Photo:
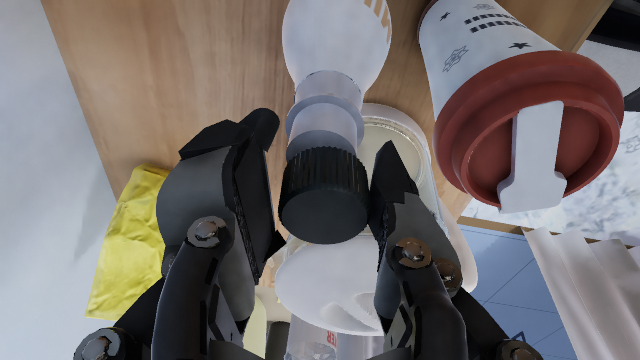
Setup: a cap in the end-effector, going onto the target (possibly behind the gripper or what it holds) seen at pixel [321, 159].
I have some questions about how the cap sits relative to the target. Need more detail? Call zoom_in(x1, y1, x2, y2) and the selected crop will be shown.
zoom_in(250, 120, 410, 280)
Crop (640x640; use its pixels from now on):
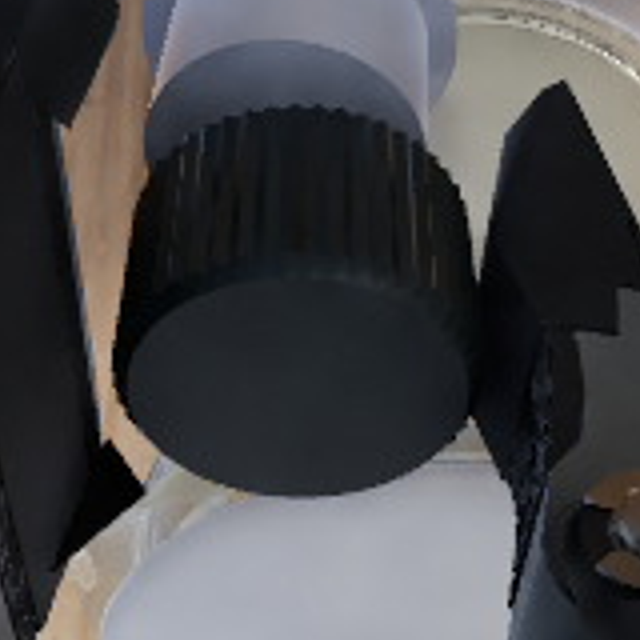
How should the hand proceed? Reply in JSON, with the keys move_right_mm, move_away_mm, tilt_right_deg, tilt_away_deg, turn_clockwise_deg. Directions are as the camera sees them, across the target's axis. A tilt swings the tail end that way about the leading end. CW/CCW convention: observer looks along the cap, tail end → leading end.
{"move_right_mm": -2.4, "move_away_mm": -7.0, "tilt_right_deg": -3, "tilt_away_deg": 0, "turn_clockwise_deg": 0}
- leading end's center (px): [300, 236]
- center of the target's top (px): [284, 157]
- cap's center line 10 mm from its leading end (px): [298, 314]
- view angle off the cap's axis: 44°
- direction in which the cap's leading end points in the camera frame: [0.03, -0.69, 0.72]
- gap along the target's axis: 2.8 mm
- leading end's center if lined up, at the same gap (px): [281, 177]
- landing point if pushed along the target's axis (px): [302, 215]
